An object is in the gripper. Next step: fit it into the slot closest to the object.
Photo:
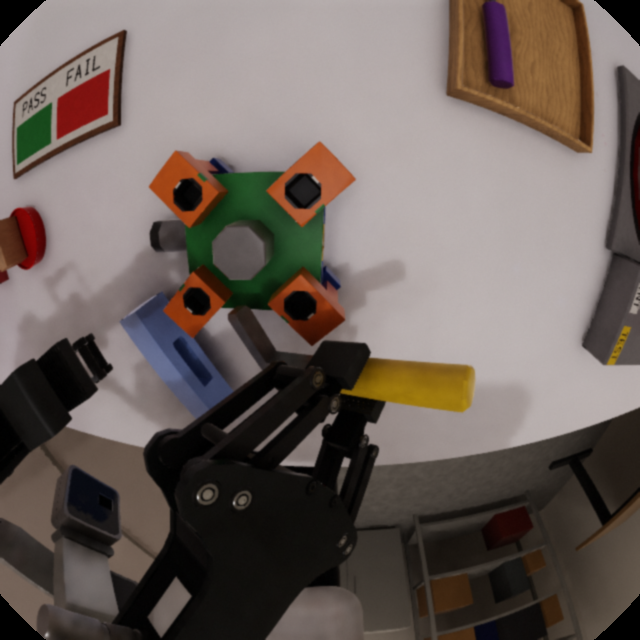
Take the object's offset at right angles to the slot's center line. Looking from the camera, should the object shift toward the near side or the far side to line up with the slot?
Far side
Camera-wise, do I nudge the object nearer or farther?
farther
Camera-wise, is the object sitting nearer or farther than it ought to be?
nearer
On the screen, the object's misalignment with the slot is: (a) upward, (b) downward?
(a) upward
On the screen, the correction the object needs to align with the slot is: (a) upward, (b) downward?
(b) downward
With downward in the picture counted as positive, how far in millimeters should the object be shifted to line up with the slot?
+9 mm
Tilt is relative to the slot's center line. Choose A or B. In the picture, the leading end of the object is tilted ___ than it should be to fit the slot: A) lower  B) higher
B
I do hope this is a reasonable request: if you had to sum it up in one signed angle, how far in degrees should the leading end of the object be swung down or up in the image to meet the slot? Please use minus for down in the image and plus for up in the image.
-8°
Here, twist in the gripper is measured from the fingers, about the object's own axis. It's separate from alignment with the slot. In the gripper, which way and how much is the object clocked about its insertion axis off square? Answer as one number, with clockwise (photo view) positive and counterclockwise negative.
6°
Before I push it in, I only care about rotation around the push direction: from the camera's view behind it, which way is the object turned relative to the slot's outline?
Counterclockwise
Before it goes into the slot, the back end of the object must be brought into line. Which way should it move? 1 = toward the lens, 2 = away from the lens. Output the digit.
2
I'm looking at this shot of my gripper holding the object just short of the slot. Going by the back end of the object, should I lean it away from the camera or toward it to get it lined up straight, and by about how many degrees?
Away from the camera, 5°
